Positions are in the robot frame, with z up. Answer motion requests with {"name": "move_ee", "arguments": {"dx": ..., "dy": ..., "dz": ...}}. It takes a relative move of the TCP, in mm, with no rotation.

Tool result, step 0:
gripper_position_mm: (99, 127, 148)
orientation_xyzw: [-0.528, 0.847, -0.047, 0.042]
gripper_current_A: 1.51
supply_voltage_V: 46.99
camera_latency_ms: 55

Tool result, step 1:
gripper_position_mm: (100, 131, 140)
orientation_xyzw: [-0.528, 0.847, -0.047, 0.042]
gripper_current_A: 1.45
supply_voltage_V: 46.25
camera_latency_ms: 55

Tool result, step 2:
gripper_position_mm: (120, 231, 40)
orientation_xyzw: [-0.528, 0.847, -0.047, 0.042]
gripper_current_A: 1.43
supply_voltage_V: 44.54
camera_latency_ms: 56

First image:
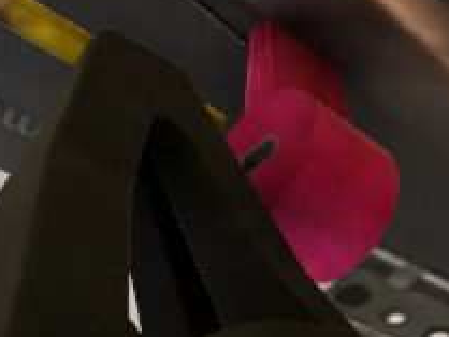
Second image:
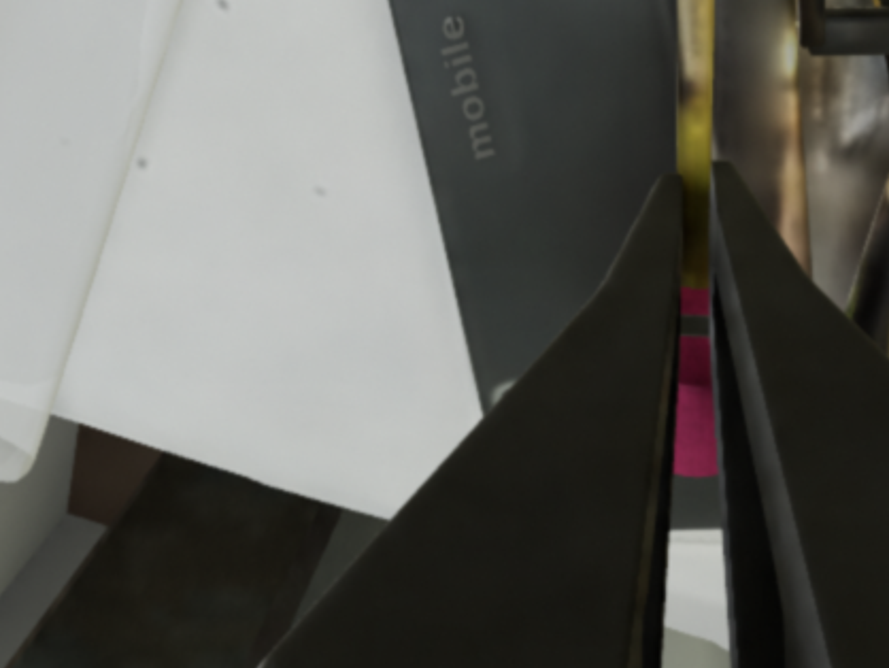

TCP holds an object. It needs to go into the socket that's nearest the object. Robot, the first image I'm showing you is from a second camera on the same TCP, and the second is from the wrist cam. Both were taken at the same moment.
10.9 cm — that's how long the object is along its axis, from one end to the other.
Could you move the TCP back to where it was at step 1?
{"name": "move_ee", "arguments": {"dx": -20, "dy": -100, "dz": 100}}
